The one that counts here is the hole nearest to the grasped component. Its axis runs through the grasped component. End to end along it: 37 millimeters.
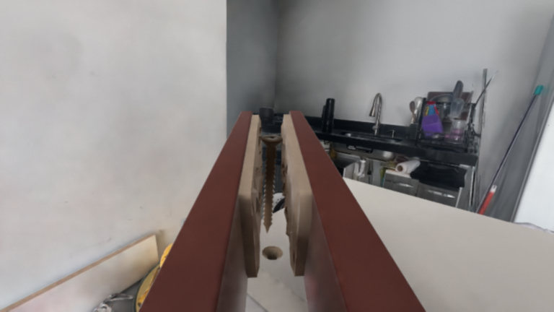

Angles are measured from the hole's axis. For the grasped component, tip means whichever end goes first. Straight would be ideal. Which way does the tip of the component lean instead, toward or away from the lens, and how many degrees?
Away from the lens, 6°

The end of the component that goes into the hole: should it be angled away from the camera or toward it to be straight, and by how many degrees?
Toward the camera, 6°

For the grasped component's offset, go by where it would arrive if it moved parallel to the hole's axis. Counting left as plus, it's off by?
2 mm

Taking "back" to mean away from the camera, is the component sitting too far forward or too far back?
too far back

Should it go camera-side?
Yes.

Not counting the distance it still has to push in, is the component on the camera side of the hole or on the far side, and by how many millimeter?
On the far side, 2 mm.
